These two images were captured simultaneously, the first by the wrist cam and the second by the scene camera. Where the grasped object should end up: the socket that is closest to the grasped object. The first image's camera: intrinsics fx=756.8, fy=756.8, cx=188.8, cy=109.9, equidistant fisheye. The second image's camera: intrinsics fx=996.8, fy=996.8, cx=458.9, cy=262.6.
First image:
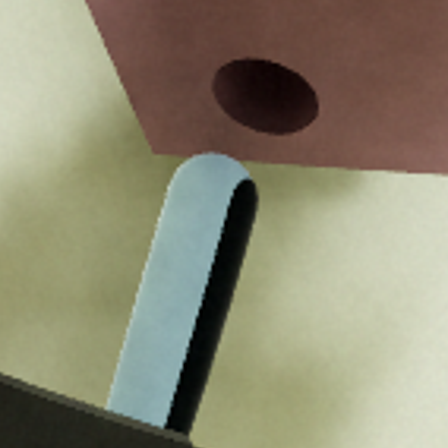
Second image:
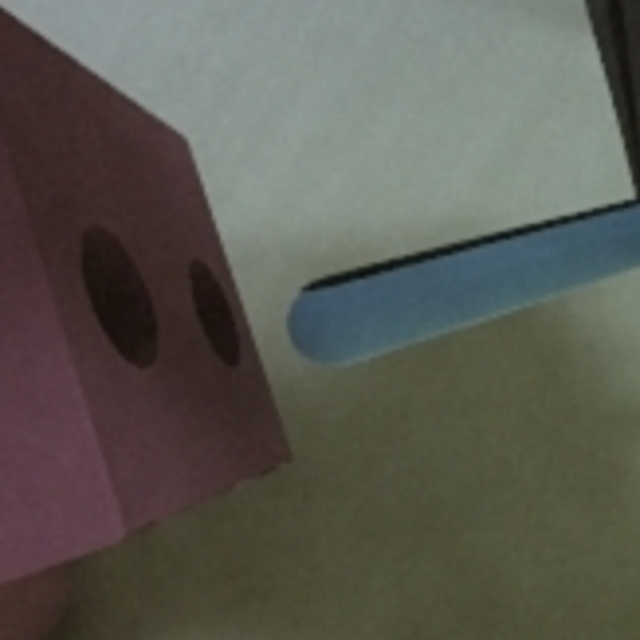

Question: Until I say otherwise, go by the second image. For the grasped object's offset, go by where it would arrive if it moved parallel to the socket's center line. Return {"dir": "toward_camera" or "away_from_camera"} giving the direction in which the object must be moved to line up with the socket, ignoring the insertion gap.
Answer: {"dir": "toward_camera"}
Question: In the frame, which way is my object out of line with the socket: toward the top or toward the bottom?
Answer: bottom
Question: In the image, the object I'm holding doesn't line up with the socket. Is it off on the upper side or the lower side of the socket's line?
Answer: lower
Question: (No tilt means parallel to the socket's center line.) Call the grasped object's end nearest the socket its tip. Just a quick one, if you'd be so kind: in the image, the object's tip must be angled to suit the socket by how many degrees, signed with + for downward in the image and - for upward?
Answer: +5°
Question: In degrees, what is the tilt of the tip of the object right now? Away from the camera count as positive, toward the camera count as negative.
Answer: -6°
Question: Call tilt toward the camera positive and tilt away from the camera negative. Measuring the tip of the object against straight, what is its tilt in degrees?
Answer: +6°
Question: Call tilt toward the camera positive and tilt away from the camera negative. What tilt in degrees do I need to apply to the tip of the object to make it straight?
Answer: -6°
